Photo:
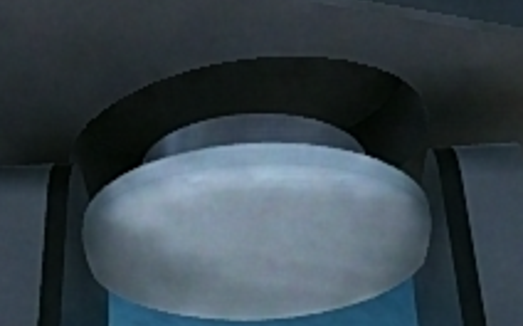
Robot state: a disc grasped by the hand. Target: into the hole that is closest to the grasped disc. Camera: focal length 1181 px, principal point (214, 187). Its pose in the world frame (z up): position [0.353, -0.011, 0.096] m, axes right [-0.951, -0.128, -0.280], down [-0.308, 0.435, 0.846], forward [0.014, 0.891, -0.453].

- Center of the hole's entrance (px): (249, 152)
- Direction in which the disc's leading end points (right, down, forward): [-0.03, -0.90, 0.44]
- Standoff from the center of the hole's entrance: 1.7 mm
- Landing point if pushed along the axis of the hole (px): (250, 152)
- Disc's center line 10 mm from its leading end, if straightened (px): (269, 278)

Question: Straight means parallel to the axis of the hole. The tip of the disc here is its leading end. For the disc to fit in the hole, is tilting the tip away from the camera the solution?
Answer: No

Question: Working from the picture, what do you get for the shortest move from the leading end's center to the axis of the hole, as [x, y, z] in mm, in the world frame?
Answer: [0.1, 0.0, 0.0]

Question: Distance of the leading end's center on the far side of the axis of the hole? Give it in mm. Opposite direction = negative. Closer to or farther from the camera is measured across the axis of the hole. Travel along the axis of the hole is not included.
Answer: 0.1

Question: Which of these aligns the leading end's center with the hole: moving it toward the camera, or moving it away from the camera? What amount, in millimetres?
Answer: Toward, 0.1 mm

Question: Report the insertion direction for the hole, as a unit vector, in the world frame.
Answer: [0.40, 0.00, -0.92]

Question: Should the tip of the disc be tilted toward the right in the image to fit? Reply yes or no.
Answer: no

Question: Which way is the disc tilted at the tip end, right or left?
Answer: Right
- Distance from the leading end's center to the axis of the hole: 0.1 mm
